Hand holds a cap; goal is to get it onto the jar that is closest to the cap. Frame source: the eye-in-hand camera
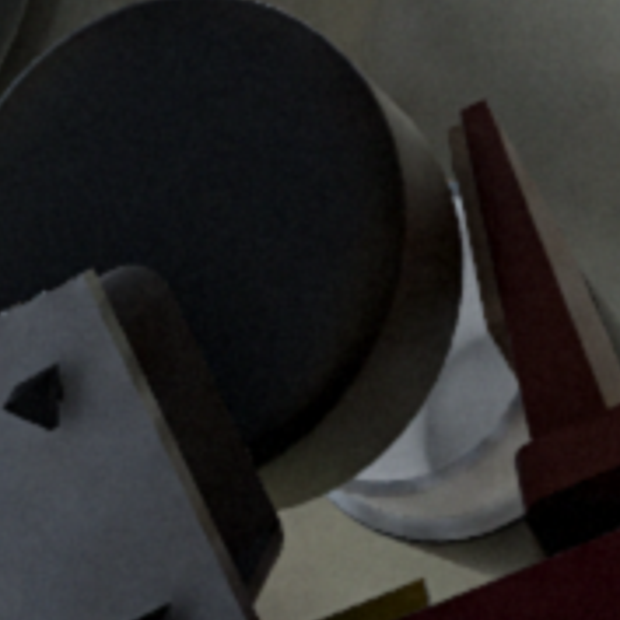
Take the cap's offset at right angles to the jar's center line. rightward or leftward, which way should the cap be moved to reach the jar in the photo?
rightward
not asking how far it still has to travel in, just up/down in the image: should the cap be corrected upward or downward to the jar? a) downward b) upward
b
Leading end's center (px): [243, 275]
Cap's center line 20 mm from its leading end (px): [164, 232]
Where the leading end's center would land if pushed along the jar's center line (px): [352, 347]
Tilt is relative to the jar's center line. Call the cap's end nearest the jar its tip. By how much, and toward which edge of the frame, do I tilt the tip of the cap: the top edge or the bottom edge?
3° toward the bottom edge
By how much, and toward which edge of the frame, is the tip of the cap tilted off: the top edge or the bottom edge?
3° toward the top edge
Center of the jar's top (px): [383, 325]
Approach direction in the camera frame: [0.40, 0.43, 0.81]
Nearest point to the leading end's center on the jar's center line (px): [279, 249]
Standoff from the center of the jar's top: 34 mm
